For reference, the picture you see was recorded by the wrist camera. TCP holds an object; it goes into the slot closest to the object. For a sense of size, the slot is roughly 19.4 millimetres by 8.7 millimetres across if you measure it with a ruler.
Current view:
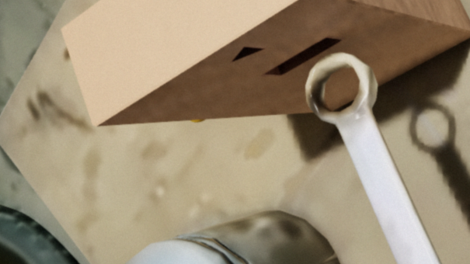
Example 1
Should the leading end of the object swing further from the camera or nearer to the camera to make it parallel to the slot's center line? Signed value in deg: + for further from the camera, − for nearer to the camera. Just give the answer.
-9
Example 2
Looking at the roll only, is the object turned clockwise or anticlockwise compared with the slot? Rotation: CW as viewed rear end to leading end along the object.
clockwise
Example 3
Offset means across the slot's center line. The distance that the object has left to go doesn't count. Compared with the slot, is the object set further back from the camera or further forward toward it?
Further forward
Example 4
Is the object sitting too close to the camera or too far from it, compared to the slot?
Too close
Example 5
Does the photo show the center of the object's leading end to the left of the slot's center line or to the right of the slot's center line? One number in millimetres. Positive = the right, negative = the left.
5.4
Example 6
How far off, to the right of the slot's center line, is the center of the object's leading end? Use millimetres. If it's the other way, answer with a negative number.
5.4
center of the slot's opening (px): [303, 57]
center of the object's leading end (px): [328, 59]
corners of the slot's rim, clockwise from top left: [263, 74], [326, 37], [343, 39], [282, 75]
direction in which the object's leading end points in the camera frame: [-0.39, -0.84, 0.38]
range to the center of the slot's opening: 16.8 cm
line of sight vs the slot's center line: 75 deg
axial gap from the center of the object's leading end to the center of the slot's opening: 3.6 mm
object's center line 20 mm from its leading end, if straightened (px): [361, 135]
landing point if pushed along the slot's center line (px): [322, 46]
